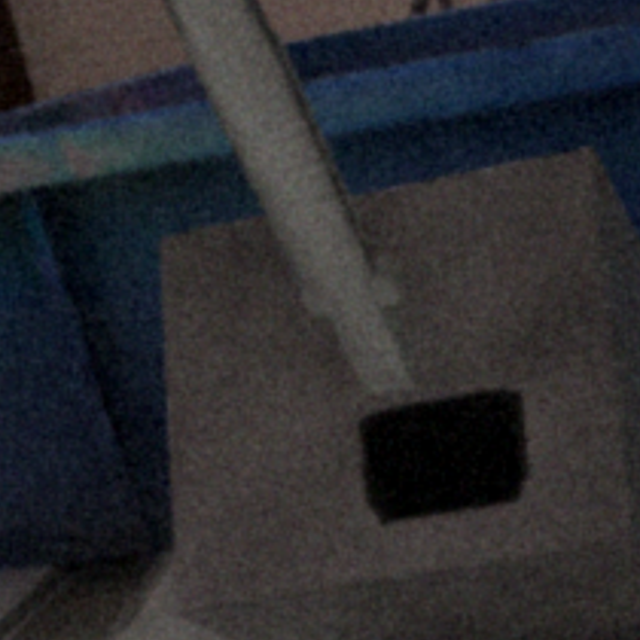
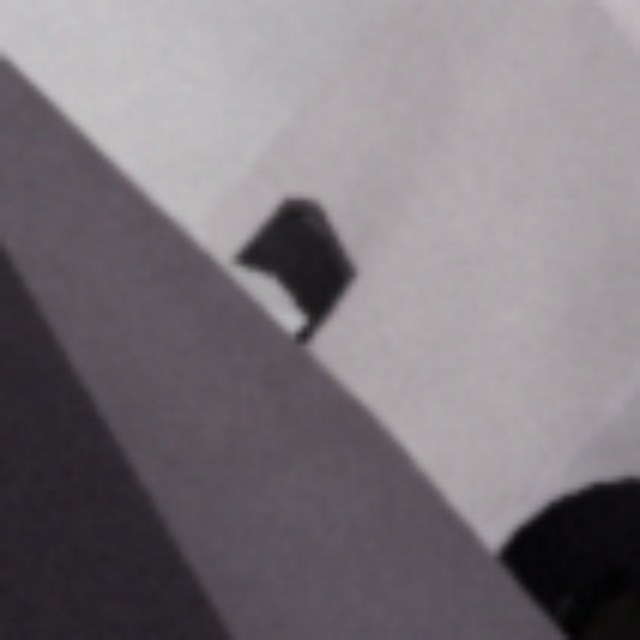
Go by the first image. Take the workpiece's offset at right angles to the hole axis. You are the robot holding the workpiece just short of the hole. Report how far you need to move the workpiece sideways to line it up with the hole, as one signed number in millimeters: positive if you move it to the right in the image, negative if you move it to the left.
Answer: +3 mm
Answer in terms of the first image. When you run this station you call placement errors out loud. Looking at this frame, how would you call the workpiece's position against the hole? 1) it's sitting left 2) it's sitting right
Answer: 1
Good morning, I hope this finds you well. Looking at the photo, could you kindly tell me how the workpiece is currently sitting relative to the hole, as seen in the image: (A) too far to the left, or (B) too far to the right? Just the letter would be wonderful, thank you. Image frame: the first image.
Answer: A
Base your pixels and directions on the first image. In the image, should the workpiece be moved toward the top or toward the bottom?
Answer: Bottom
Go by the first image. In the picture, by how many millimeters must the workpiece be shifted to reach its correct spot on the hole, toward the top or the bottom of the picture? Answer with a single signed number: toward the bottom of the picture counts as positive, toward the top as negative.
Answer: +6 mm
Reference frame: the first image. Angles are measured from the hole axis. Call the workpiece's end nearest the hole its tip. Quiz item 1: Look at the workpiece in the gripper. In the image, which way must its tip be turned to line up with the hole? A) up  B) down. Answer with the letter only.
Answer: A
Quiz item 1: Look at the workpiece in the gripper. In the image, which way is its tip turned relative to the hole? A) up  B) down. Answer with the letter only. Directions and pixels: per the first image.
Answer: B
